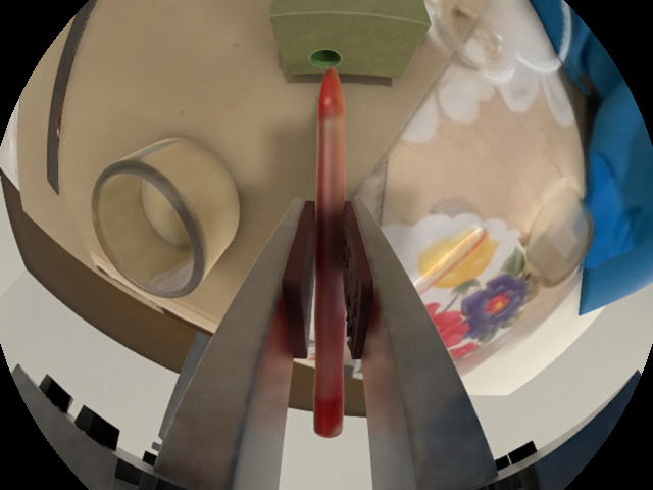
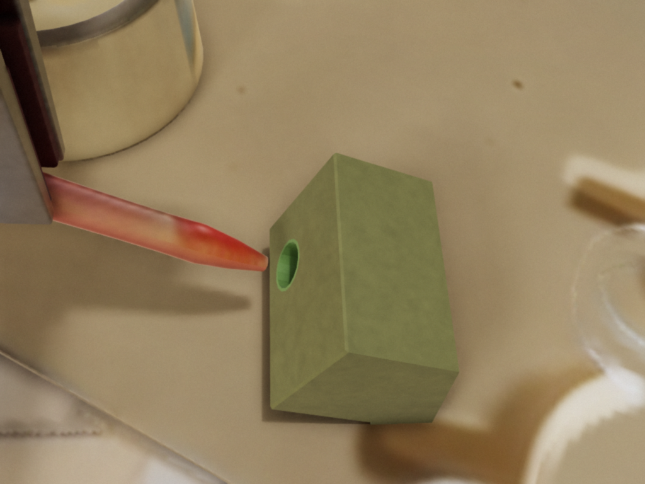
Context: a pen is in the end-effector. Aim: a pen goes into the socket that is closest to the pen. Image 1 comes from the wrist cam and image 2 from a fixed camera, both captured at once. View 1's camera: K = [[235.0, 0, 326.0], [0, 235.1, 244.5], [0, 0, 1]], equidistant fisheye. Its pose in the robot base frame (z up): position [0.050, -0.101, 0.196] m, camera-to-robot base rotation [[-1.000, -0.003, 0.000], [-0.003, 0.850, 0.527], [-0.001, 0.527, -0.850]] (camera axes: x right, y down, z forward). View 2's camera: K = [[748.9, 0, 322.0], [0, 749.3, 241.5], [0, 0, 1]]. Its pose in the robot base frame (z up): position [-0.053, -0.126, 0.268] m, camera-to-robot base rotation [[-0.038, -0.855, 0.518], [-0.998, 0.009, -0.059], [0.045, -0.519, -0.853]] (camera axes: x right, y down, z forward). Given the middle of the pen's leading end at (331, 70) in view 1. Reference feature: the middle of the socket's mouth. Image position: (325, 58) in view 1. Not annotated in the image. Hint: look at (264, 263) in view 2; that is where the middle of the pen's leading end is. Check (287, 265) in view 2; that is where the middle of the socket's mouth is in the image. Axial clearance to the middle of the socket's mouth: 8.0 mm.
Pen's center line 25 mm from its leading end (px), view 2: (181, 238)

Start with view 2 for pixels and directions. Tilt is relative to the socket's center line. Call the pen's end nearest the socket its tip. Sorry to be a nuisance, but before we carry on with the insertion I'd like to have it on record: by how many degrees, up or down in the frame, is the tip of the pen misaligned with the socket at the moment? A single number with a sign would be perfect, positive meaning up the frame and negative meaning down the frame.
-4.2°

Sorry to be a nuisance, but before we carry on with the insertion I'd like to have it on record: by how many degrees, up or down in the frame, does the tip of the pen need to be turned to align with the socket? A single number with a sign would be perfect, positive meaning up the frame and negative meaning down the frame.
+4.2°

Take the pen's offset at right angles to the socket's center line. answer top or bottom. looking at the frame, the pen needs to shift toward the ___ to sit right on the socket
top

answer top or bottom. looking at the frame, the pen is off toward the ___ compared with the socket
bottom
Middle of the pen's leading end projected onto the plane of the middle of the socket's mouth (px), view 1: (331, 56)
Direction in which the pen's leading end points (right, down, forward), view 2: [0.81, 0.28, 0.51]

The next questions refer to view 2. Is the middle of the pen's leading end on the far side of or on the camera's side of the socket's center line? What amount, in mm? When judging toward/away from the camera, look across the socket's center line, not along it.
2.8 mm to the camera's side

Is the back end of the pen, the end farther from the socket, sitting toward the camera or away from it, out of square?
Toward the camera

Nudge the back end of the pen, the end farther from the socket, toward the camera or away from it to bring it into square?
Away from it
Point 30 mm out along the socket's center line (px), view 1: (325, 115)
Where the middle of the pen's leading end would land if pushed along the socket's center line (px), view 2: (290, 269)
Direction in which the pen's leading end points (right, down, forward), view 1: [0.01, -1.00, 0.02]
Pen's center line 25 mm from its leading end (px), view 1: (331, 116)
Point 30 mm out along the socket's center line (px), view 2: (185, 242)

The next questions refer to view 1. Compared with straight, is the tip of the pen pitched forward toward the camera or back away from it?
The tip is pitched back away from the camera.

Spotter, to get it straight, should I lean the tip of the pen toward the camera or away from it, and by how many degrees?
Toward the camera, 7.6°

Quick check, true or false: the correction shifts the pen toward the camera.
False

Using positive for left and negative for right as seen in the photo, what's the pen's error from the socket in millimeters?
-2.4 mm

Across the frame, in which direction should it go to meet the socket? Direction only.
left
